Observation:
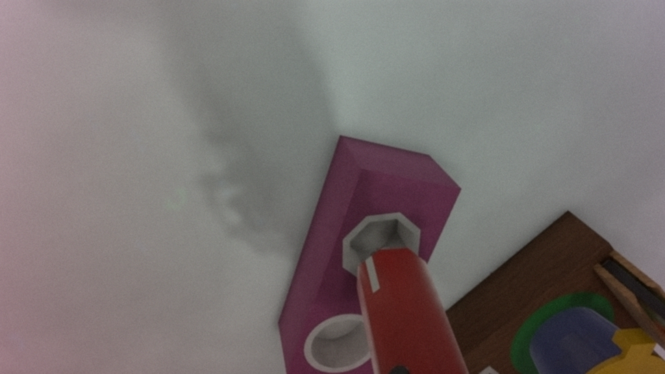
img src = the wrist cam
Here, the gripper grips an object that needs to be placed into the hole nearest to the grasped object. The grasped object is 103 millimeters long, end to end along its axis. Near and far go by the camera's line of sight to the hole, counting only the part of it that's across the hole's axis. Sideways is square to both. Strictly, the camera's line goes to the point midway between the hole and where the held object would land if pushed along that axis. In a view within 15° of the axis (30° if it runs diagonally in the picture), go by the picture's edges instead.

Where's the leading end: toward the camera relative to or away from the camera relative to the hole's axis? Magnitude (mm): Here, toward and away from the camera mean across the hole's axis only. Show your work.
Leading end at [385, 254], hole at [381, 248]
Gap along the axis ≈ 2.0 mm
Pushed straight in, it lands at [383, 252]
Its miss has a component of 4.5 px away from the camera
Scale that way ≈ 1.48 px/mm
Offset = 4.5 / 1.48 = 3.0 mm
Answer: away, 3.0 mm
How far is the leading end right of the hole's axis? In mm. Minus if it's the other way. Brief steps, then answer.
Leading end at [385, 254], hole at [381, 248]
Gap along the axis ≈ 2.0 mm
Pushed straight in, it lands at [383, 252]
Its miss has a component of 0.3 px right
Scale that way ≈ 1.9 px/mm
Offset = 0.3 / 1.9 = 0.2 mm
Answer: 0.2
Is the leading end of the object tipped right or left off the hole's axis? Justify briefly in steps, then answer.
Leading end at [385, 254]
50 mm back along its center line: [406, 329]
If it were straight, that would be at [419, 320]
The difference has a component of 16.0 px left
At about 2.28 px/mm, that's 16.0 / 2.28 = 7.0 mm
Its tail end leans asin(7.0 / 50) = 8° that way, so its leading end points right
Answer: right
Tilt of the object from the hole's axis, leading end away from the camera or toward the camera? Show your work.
If it were straight, the object would be seen about 40° from end-on
It's seen about 43° from end-on
Its tail end leans 43 - 40 = 3° away from the camera, so its leading end points toward the camera
Answer: toward
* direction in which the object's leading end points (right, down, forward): [-0.10, -0.55, 0.83]
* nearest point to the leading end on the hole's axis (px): [382, 250]
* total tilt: 8°
